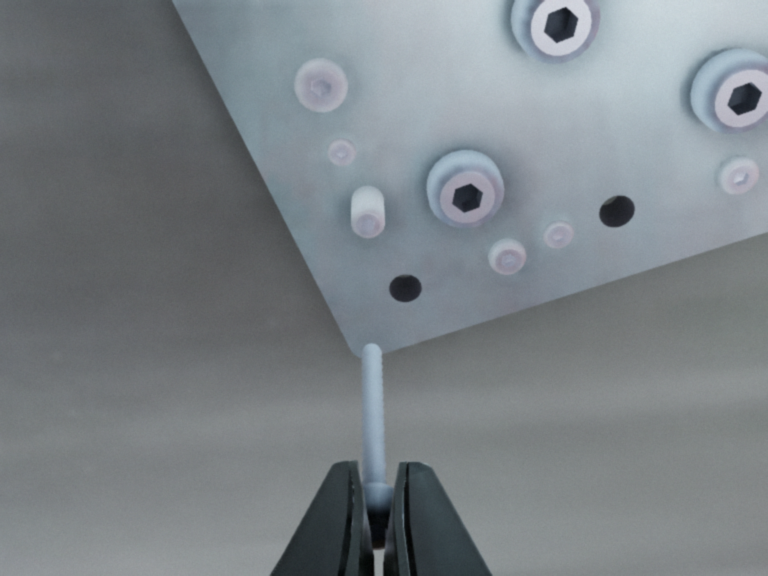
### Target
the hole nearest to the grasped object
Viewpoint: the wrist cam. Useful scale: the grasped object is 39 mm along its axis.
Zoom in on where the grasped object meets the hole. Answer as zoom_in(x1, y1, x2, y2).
zoom_in(250, 270, 550, 570)
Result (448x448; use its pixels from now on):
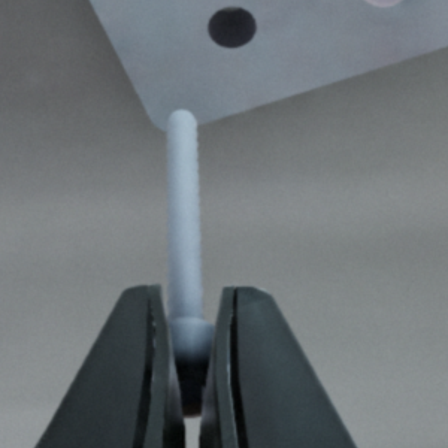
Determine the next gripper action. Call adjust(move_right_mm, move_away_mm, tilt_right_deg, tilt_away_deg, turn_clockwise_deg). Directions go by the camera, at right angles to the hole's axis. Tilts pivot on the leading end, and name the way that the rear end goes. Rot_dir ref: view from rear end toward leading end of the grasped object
adjust(6.5, -3.2, 0, 1, 0)
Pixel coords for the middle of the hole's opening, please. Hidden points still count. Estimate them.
(232, 27)
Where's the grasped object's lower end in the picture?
(181, 120)
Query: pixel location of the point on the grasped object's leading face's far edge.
(182, 132)
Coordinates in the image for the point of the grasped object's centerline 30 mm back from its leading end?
(185, 311)
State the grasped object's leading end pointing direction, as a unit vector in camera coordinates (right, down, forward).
[-0.03, -0.51, 0.86]
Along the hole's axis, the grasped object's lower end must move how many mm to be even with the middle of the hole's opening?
14.3 mm
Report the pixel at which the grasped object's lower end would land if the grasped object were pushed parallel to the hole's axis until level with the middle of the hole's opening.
(180, 52)
